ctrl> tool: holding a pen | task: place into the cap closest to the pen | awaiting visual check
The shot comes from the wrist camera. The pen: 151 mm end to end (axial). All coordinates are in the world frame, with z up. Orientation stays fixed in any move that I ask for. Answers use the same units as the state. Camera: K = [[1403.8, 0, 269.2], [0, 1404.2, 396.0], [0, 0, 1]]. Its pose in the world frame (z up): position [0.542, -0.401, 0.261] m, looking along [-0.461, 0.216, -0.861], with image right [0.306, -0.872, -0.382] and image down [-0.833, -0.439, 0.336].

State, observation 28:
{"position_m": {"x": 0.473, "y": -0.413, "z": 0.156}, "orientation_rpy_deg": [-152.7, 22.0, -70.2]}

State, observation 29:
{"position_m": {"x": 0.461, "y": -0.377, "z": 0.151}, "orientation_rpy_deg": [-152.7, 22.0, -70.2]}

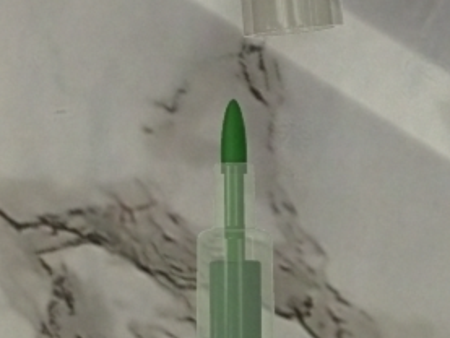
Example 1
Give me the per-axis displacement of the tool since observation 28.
{"x": -0.012, "y": 0.036, "z": -0.005}
